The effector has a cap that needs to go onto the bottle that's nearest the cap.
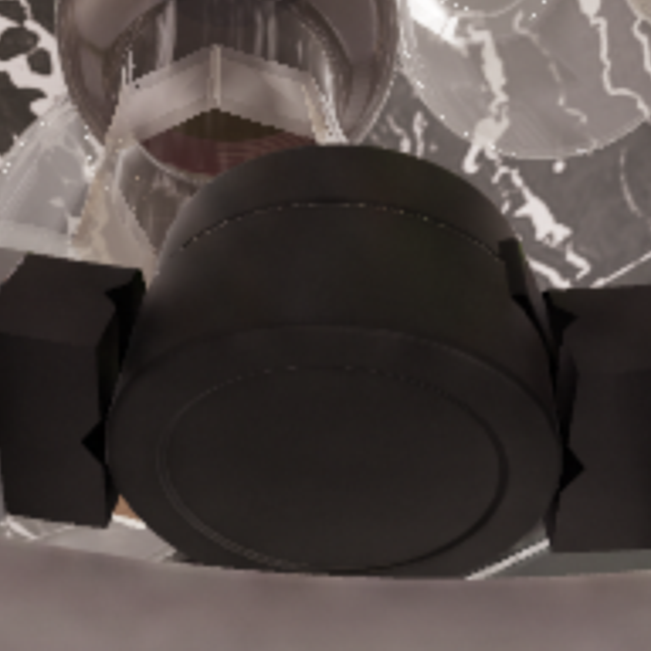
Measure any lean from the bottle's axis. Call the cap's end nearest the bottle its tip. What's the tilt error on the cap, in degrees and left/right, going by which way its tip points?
9° right

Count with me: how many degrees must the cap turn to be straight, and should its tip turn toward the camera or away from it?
12 degrees, away from the camera.

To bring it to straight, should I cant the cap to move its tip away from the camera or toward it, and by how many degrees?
Tip away from the camera, 12°

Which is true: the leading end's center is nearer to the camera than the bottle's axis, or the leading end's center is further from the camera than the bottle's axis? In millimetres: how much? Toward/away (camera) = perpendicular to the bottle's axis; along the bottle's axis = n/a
Further, 3.5 mm

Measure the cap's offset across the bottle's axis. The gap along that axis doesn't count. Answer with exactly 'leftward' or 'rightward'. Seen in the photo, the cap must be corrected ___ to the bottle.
leftward

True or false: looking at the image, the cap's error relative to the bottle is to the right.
True
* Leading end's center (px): (343, 291)
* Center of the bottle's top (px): (225, 237)
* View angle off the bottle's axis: 24 degrees
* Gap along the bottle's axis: 7.1 mm
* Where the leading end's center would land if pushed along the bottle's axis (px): (335, 258)
